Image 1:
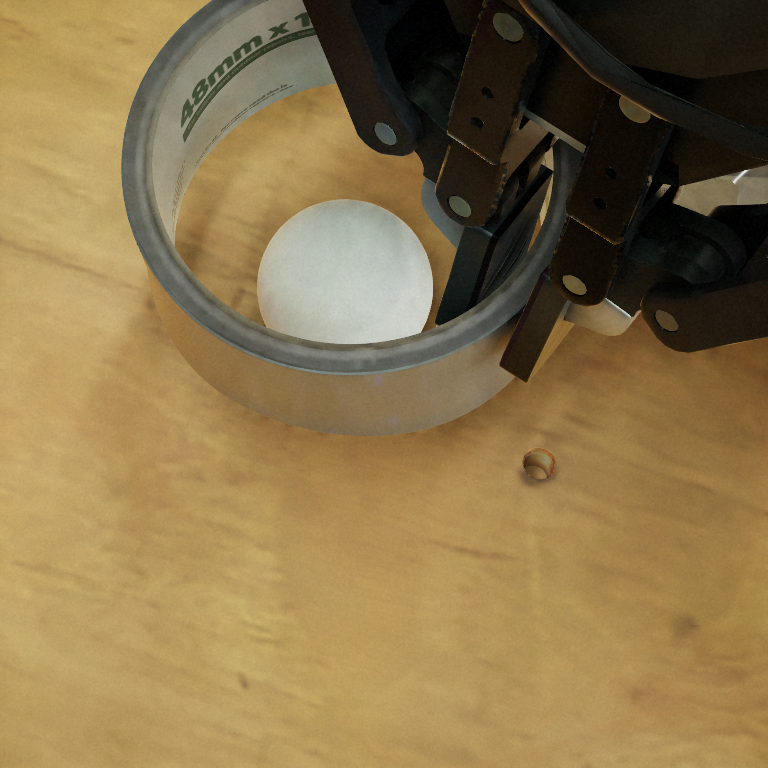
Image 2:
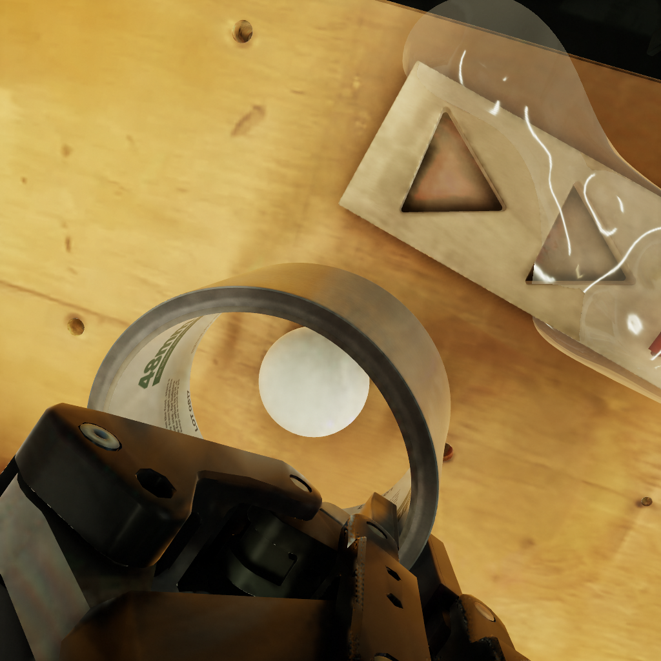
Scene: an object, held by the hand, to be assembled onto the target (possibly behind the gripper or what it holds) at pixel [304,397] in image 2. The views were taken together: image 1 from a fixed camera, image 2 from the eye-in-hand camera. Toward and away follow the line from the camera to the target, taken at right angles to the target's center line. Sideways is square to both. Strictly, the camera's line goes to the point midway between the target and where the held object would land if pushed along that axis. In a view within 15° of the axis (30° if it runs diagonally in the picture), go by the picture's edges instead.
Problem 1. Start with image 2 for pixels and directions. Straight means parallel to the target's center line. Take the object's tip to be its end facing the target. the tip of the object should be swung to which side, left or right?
left
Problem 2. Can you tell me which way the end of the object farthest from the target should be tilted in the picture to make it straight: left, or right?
Right
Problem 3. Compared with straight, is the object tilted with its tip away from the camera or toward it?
It's tilted with its tip toward the camera.
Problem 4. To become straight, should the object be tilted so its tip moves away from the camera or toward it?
It should be tilted so its tip moves away from the camera.
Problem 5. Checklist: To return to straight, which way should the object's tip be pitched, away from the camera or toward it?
The tip should be pitched 4° away from the camera.
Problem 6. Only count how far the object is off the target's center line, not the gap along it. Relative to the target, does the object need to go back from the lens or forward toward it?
Back from the lens, 1.9 mm.
